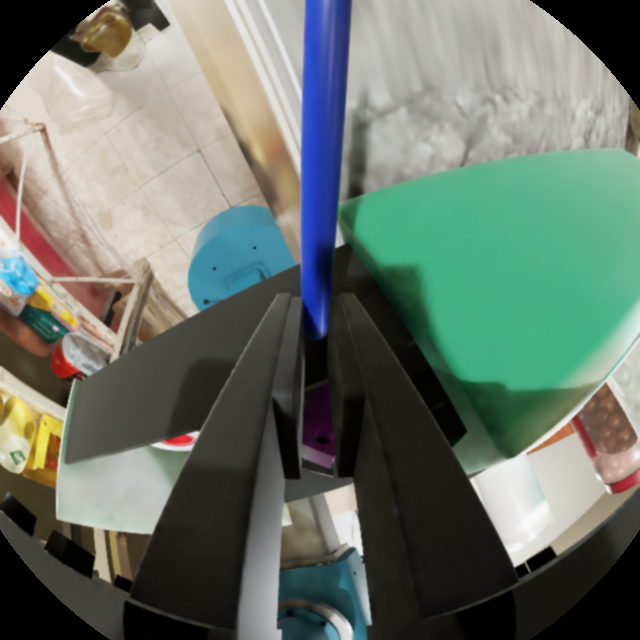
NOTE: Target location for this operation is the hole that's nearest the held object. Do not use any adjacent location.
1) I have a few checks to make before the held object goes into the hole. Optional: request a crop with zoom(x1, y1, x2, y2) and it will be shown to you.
zoom(140, 190, 450, 500)
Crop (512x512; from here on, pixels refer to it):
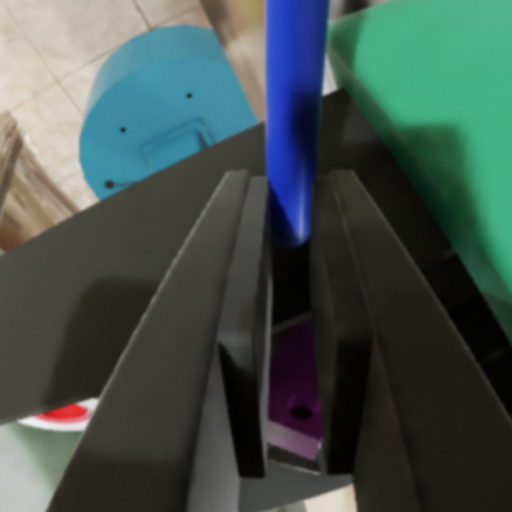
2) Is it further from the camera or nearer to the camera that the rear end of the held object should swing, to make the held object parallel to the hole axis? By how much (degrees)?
0°
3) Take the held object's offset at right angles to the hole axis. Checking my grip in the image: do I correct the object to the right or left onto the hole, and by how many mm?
Right, 7 mm
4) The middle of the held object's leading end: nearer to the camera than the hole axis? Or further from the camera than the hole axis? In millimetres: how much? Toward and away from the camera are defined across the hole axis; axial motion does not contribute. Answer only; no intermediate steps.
further, 2 mm
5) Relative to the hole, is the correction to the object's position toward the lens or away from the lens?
Toward the lens
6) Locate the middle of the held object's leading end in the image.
[288, 237]
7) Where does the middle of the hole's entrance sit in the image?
[302, 405]
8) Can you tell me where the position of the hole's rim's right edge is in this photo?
[317, 406]
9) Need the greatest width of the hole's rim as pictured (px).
30 px
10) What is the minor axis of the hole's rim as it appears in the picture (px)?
27 px
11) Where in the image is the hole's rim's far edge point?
[303, 391]
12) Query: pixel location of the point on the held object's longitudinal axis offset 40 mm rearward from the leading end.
[296, 33]
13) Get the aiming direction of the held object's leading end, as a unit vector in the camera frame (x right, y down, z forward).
[-0.04, 0.70, 0.72]
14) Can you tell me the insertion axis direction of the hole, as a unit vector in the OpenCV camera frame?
[-0.04, 0.69, 0.72]
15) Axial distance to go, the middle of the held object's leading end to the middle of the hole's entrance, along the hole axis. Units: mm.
88 mm
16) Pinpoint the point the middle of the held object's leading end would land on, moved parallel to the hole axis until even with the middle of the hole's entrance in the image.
[283, 398]
